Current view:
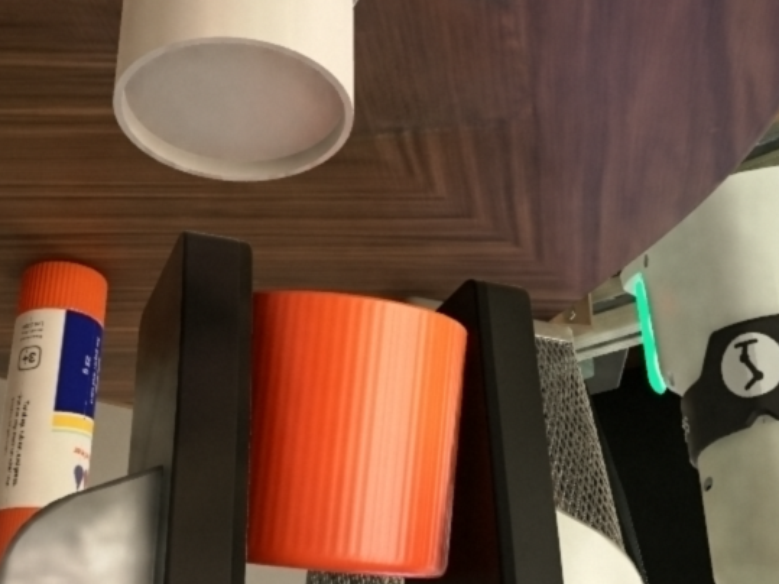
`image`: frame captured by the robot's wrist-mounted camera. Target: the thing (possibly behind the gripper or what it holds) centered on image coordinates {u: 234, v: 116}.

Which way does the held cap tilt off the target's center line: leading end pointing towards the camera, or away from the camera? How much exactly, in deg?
Towards, 14.3°
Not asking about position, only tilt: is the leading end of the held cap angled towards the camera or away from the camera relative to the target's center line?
Towards
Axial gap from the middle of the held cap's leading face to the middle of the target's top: 16 mm
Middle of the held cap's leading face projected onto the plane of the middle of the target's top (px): (340, 192)
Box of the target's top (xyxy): [113, 36, 353, 181]
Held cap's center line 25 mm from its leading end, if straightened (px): (341, 556)
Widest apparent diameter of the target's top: 240 px
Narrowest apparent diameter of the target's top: 143 px
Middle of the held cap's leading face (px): (341, 321)
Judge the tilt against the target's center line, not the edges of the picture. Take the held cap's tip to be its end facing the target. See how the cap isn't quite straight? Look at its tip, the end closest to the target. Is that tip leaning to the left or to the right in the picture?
Right
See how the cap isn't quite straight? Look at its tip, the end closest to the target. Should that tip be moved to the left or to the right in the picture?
Left
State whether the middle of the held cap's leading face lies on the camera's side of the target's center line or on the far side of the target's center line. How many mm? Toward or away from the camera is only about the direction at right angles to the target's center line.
Far side, 14 mm
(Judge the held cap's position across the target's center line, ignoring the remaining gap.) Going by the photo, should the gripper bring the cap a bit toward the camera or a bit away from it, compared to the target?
A bit toward the camera, 14 mm.
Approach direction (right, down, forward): [-0.02, -0.90, 0.43]
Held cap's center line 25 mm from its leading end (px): (316, 562)
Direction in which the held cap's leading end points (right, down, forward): [0.09, -0.98, 0.20]
